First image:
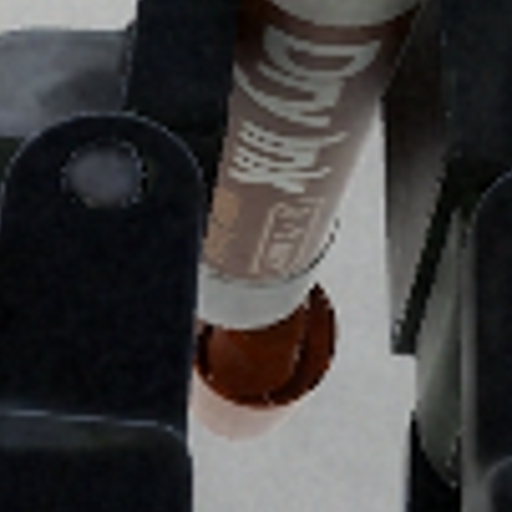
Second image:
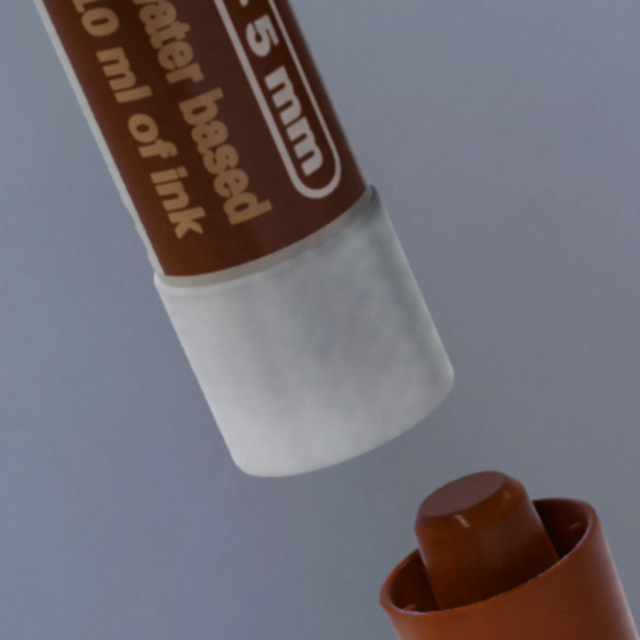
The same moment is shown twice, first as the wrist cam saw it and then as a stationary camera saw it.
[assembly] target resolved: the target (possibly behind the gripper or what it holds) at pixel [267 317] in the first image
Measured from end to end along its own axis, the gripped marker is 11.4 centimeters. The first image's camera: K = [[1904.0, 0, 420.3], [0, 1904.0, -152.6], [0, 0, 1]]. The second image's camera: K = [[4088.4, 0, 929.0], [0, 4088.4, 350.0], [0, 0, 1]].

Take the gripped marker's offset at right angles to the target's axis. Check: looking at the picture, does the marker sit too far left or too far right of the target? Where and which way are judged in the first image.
Too far left

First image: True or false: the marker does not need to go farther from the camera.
True
